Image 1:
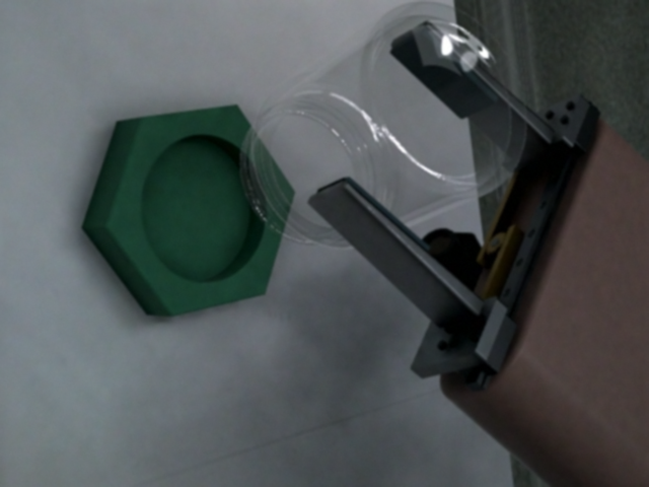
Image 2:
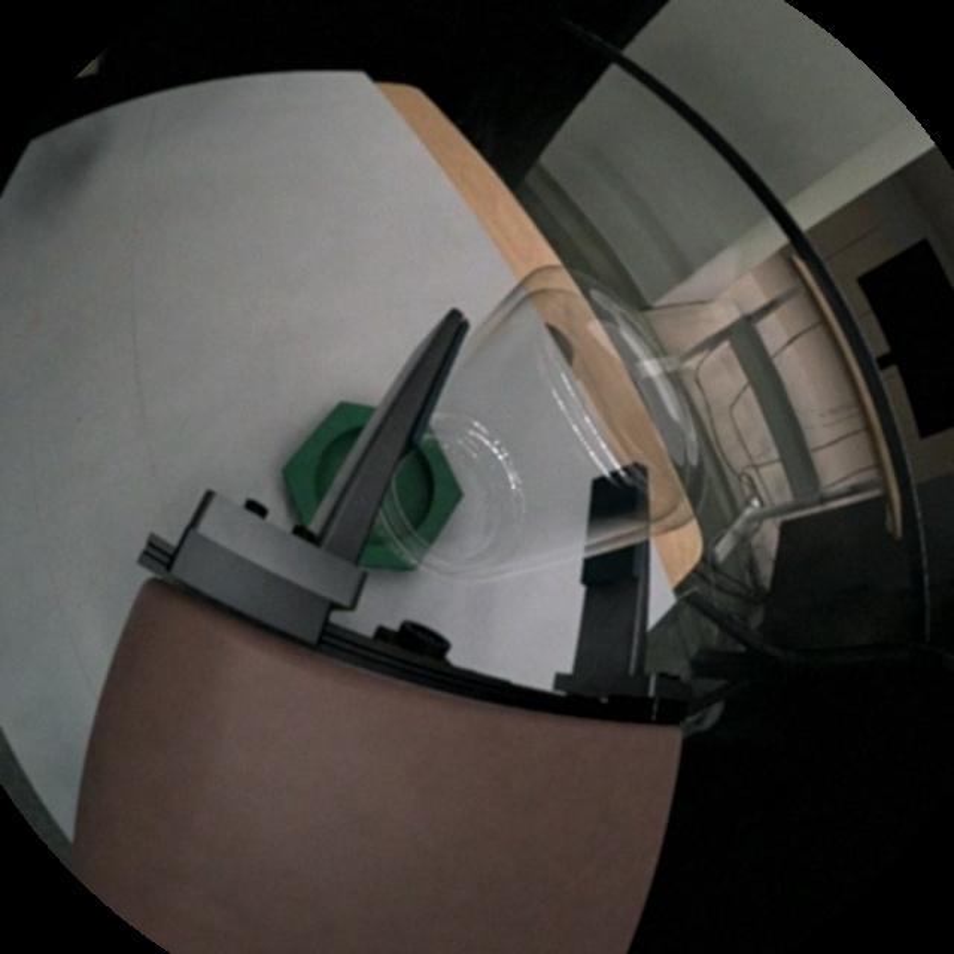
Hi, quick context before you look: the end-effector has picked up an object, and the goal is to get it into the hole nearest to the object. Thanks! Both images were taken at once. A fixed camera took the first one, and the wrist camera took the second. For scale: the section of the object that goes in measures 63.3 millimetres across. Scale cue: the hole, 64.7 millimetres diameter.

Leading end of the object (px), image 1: [301, 176]
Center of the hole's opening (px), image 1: [205, 208]
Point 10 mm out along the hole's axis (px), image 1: [218, 207]
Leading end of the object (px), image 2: [433, 503]
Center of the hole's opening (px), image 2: [375, 482]
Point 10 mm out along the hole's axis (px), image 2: [379, 478]
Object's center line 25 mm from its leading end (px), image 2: [466, 483]
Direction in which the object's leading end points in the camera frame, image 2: [-0.59, 0.35, 0.73]
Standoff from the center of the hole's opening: 40.6 mm
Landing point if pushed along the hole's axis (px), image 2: [409, 518]
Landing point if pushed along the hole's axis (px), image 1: [247, 181]
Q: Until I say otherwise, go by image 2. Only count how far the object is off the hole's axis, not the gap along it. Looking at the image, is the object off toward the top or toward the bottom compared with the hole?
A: It's off toward the bottom of the image.
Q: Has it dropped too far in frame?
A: Yes
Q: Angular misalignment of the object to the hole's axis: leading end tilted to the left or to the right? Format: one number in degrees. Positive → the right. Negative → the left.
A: -12
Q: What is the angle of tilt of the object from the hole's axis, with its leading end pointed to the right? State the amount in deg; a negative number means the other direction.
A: -12
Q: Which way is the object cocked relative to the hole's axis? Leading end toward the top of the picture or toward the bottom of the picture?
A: Down
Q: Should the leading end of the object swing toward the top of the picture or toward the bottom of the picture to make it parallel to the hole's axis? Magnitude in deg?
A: 8° up
